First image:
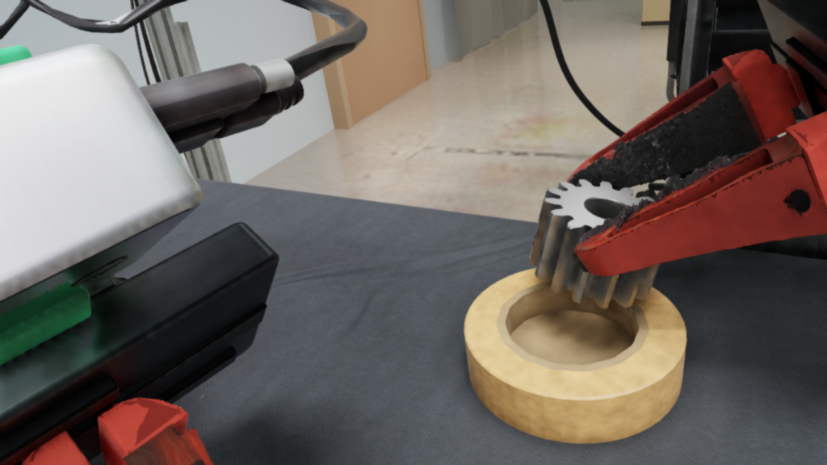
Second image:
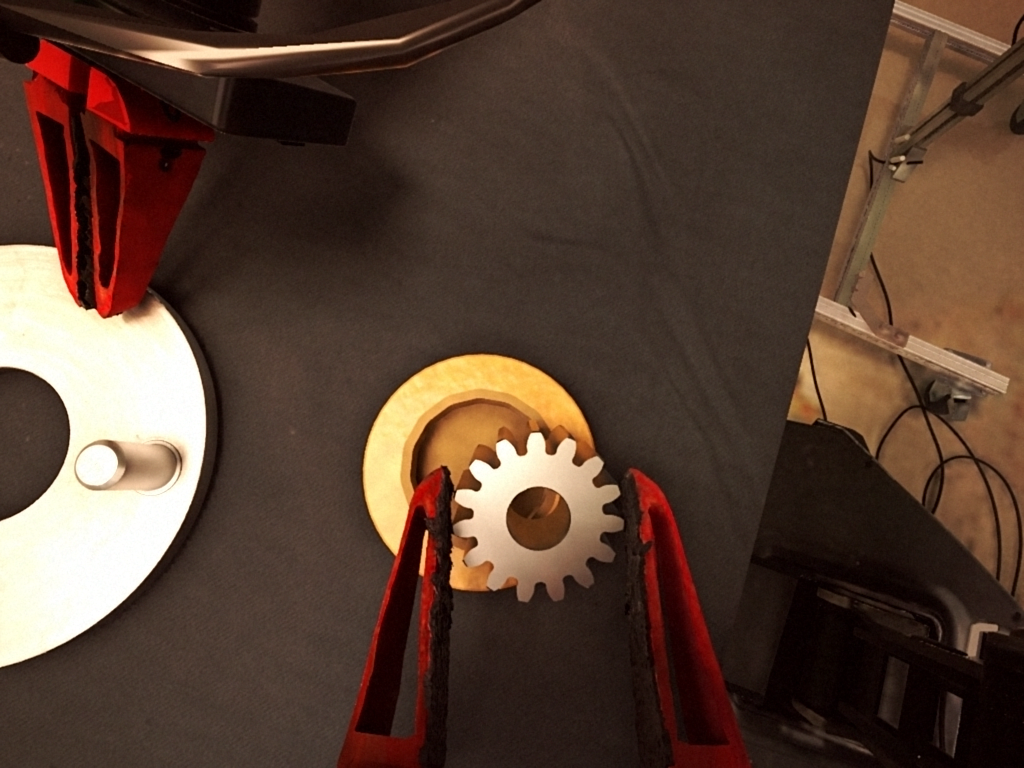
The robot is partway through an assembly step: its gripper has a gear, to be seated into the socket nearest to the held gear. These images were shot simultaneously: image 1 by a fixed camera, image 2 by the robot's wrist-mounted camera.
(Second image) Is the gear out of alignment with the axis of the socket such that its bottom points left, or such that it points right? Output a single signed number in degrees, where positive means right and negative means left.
1
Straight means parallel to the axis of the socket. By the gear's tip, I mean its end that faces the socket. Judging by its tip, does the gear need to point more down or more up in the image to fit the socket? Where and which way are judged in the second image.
down
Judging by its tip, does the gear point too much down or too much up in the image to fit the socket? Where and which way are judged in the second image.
up
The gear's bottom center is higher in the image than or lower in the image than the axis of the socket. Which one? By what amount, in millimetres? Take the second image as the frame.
7.5 mm lower
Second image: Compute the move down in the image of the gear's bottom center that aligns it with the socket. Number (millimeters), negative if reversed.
-7.5
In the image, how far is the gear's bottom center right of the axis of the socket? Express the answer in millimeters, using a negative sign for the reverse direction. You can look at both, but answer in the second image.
15.5
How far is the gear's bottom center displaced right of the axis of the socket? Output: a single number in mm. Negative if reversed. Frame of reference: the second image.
15.5
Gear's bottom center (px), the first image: (589, 270)
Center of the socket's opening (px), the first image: (570, 321)
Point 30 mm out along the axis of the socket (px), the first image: (569, 245)
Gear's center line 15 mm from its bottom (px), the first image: (600, 234)
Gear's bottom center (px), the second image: (533, 493)
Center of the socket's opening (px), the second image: (481, 467)
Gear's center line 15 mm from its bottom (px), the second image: (536, 507)
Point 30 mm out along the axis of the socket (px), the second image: (477, 464)
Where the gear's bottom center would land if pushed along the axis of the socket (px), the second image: (531, 492)
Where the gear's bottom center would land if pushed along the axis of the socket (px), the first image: (589, 294)
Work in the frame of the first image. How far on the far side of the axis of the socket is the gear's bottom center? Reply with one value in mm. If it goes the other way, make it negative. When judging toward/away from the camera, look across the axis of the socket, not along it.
16.0
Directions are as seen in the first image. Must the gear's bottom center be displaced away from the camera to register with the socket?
No
